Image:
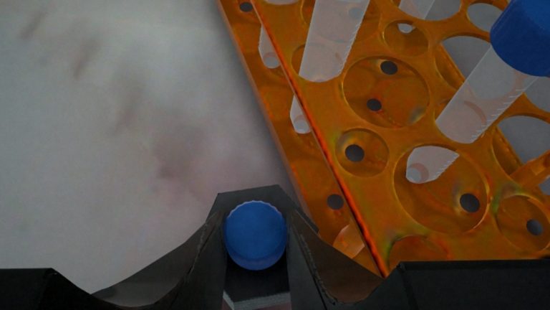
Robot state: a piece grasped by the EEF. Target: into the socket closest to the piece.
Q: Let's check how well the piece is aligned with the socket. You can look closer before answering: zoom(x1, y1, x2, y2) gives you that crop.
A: zoom(180, 160, 310, 290)
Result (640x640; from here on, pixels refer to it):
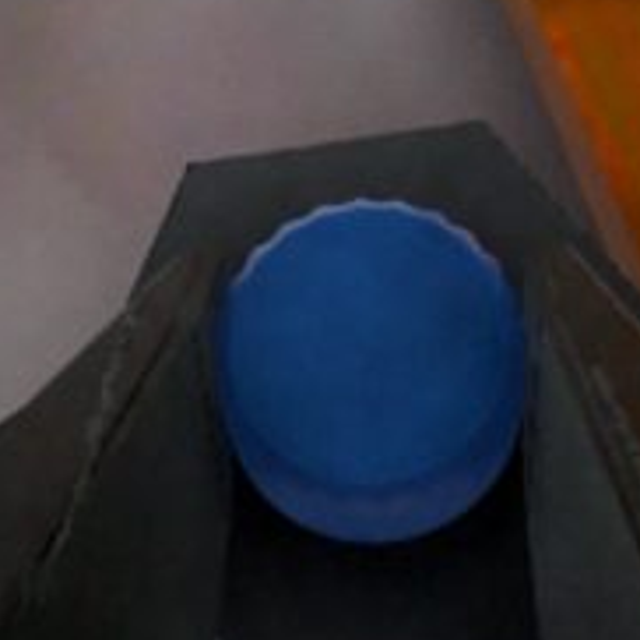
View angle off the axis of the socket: 15.8°
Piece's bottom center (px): (375, 390)
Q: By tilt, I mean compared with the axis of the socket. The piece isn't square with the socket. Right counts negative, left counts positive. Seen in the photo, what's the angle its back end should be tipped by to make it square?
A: -3.2°
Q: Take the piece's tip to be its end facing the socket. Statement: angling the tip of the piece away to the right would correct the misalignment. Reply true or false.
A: false
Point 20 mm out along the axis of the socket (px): (389, 303)
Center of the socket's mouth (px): (380, 389)
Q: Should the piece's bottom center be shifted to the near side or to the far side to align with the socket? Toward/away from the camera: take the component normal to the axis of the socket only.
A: Far side
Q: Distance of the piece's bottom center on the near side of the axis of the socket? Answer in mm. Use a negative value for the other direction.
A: 0.8
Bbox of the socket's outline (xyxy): [227, 244, 532, 544]
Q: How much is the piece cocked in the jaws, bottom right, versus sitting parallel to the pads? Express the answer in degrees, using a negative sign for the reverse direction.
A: 0.1
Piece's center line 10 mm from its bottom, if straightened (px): (378, 349)
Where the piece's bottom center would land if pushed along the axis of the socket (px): (374, 400)
